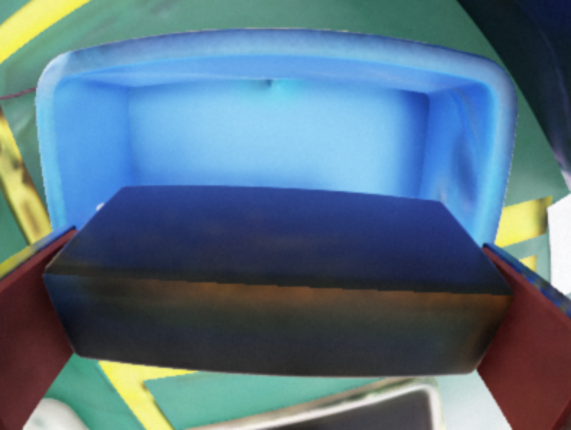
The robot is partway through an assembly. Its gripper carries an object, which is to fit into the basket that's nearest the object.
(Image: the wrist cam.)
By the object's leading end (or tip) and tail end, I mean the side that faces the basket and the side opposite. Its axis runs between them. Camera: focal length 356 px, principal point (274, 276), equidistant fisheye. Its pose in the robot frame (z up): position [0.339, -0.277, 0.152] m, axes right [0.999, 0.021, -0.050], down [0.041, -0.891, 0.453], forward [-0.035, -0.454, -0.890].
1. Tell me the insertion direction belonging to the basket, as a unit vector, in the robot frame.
[0.00, 0.00, -1.00]
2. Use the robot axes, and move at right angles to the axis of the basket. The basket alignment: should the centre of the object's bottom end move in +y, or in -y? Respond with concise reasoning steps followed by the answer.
Move right ≈ -5.1 mm, along [0.99, -0.15, 0.00]
Move away from the camera ≈ -2.9 mm, along [-0.15, -0.99, 0.00]
y: -5.1 × -0.15 + -2.9 × -0.99 = 3.6 mm
Answer: +y
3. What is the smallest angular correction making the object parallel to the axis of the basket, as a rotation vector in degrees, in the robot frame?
[-9, -1, 0]
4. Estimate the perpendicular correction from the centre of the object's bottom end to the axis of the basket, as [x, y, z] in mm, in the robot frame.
[-4.6, 3.6, 0.0]
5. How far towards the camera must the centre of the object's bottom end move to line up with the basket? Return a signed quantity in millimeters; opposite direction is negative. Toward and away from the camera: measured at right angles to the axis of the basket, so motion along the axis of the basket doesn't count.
2.9
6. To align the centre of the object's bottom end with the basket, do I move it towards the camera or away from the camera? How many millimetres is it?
2.9 mm towards
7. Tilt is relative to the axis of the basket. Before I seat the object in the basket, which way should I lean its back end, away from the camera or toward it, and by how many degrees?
Toward the camera, by 8 degrees.
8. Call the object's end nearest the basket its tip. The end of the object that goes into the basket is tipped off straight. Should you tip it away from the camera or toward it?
away
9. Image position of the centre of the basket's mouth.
(265, 206)
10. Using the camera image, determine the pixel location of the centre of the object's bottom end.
(280, 225)
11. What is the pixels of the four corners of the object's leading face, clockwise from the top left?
(121, 183), (442, 199), (422, 268), (134, 255)
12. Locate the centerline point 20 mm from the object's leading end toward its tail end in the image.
(279, 267)
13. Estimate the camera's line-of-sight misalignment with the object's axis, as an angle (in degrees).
27
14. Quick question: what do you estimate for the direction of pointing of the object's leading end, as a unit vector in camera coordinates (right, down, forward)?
[0.03, -0.58, 0.81]
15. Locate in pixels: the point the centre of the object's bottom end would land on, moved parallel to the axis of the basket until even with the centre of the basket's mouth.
(281, 218)
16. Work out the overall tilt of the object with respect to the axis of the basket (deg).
9
